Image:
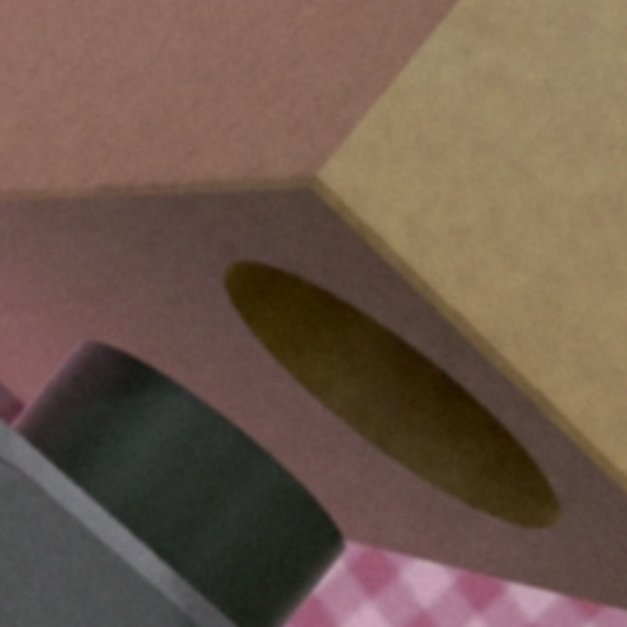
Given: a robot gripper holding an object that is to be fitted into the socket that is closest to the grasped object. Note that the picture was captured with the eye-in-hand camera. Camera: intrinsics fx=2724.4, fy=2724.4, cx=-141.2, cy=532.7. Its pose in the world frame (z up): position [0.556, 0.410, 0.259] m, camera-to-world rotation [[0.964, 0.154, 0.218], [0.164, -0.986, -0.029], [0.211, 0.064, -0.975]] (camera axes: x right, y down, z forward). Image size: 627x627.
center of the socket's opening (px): (388,396)
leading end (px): (208,448)
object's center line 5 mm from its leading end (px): (159,509)
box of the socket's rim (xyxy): [223, 260, 559, 528]
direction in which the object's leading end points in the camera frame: [0.63, -0.77, 0.09]
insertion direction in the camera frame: [0.63, -0.77, 0.09]
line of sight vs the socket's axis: 75.9 degrees
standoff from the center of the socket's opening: 10.2 mm
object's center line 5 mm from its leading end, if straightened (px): (159,509)
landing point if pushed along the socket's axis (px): (309,324)

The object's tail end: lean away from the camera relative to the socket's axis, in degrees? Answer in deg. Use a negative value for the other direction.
-0.4

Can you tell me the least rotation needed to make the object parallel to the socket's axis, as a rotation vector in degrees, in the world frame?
[0, 0, 0]

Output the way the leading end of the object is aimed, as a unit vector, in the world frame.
[0.51, 0.86, -0.01]

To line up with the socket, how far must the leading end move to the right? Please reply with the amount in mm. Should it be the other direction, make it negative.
6.7

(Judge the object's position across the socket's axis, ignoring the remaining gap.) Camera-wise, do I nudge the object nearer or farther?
farther
